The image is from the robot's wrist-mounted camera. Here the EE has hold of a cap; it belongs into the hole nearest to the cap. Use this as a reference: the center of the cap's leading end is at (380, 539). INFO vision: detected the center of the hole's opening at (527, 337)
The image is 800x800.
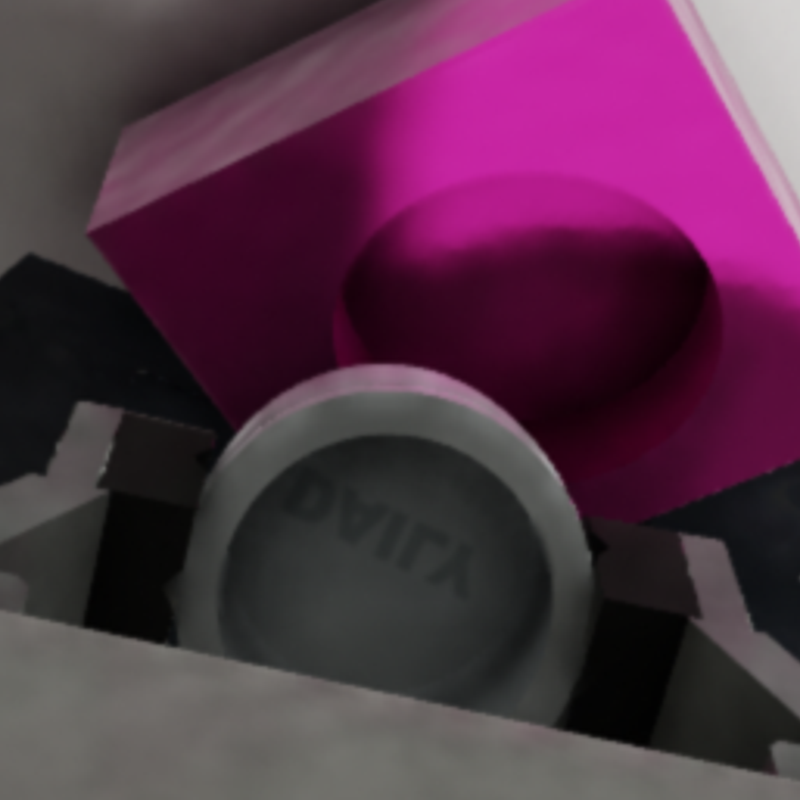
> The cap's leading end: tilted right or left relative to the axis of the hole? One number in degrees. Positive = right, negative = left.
-4.3
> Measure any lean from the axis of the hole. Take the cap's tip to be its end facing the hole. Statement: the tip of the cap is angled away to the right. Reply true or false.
false
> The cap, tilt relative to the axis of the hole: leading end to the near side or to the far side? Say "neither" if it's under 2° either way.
far side
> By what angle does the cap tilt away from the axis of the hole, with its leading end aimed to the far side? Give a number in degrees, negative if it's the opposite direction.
26.6
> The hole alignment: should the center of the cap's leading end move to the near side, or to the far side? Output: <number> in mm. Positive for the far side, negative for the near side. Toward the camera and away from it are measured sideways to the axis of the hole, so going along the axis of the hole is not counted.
-15.9
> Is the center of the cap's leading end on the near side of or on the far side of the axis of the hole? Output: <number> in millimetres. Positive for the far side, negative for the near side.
15.9
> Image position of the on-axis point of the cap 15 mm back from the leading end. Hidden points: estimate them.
(384, 588)
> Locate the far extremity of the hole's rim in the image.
(524, 486)
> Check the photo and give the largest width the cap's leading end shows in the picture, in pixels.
354 px
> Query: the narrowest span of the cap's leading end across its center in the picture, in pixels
346 px
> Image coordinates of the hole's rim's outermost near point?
(530, 171)
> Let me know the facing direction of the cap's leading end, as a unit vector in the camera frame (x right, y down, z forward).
[-0.04, 0.02, 1.00]
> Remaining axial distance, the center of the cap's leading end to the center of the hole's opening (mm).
14.0 mm
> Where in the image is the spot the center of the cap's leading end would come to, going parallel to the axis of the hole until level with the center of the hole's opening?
(384, 448)
